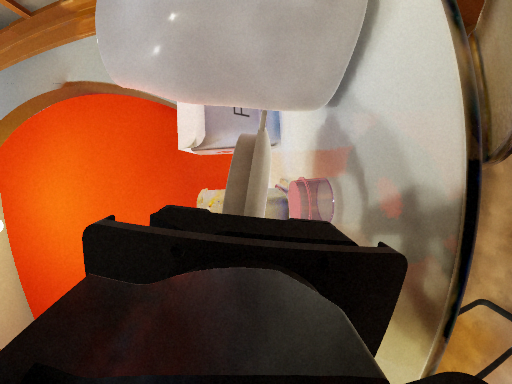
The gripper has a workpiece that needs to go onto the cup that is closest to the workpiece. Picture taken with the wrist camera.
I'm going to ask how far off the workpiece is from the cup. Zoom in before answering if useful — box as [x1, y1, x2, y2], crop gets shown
[170, 120, 350, 300]
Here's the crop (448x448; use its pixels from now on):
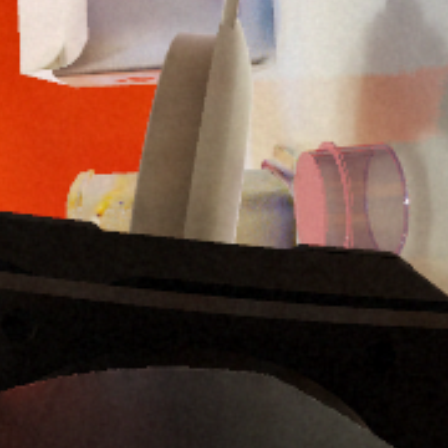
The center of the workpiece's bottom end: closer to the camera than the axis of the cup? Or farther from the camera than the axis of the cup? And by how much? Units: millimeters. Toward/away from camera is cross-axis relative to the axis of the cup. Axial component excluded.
Can't tell exactly from this view: somewhere between 13 mm closer and 2 mm farther. I'd look again from closer, or from another side.
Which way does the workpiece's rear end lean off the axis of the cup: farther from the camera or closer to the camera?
farther
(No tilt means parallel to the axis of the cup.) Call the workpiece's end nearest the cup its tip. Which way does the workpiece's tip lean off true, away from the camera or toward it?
Toward
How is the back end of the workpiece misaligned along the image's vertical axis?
Tilted up
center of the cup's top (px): [308, 208]
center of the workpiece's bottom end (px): [230, 228]
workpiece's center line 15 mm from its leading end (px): [186, 221]
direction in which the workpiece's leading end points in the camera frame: [0.99, 0.15, -0.01]
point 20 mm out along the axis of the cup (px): [251, 212]
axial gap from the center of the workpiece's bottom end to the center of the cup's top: 28 mm
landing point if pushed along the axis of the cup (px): [311, 221]
